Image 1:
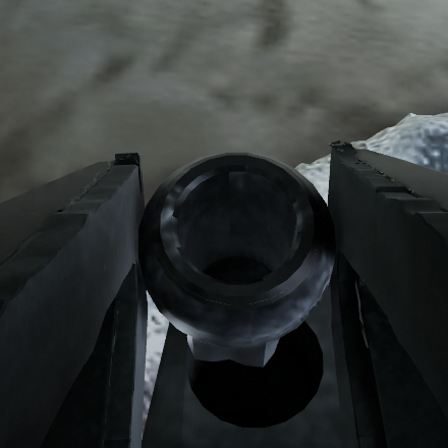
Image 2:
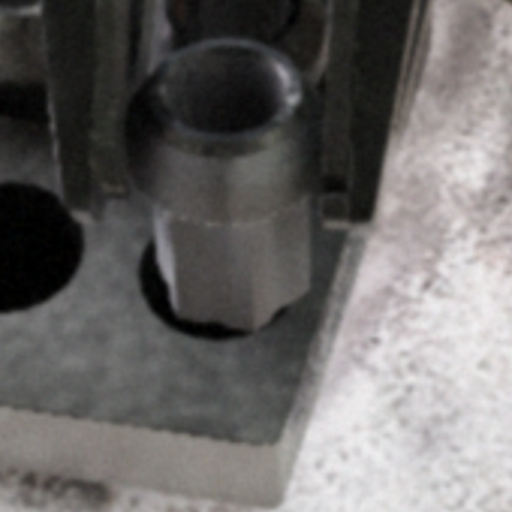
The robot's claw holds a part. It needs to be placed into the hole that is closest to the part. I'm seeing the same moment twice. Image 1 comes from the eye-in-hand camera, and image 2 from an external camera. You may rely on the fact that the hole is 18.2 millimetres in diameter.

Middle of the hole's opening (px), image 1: [255, 362]
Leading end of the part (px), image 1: [236, 308]
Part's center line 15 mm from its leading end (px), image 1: [237, 268]
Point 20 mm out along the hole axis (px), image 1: [257, 289]
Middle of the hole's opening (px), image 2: [219, 272]
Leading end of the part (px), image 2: [233, 277]
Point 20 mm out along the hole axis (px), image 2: [209, 170]
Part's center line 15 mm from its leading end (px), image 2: [228, 181]
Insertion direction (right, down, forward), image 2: [0.10, 0.61, 0.79]
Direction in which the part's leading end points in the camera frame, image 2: [0.07, 0.74, 0.67]
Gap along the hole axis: 6 mm
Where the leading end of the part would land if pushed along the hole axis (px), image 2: [236, 309]
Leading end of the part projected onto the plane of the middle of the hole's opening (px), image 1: [236, 330]
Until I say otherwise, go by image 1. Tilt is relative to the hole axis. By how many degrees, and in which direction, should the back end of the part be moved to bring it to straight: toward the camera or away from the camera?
10°, away from the camera
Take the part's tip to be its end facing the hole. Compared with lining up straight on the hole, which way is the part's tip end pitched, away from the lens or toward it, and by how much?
Away from the lens, 10°
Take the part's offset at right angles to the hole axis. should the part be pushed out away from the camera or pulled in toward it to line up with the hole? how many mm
pulled in toward the camera, 5 mm
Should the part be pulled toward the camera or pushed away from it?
pulled
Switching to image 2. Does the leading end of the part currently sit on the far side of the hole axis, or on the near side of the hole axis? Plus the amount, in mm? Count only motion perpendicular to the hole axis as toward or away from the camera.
5 mm to the near side
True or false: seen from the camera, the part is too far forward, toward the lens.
True
